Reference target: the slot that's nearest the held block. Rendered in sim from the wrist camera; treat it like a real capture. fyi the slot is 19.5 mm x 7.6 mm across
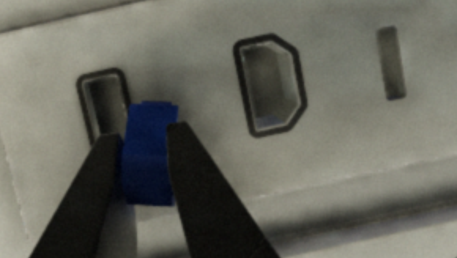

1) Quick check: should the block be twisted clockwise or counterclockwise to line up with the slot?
counterclockwise

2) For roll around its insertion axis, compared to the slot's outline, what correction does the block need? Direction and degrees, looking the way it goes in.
Counterclockwise 13.5°

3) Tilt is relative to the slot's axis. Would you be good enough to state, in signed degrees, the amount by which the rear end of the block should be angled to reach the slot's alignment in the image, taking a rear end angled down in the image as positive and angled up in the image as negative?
-4.1°

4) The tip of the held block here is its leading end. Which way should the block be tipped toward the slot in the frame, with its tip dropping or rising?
dropping

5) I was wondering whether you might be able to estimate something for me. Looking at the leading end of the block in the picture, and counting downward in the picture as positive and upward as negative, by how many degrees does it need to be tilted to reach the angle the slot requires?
+4.1°

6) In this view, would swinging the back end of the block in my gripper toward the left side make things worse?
Yes

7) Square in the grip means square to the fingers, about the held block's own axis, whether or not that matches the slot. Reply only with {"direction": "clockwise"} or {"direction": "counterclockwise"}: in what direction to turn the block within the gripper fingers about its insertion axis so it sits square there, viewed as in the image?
{"direction": "counterclockwise"}

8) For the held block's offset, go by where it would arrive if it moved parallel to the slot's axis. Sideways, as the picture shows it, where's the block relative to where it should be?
Too far right

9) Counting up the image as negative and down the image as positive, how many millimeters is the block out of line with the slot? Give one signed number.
+4.0 mm

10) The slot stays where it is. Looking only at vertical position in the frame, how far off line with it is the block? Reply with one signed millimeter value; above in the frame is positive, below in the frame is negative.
-4.0 mm
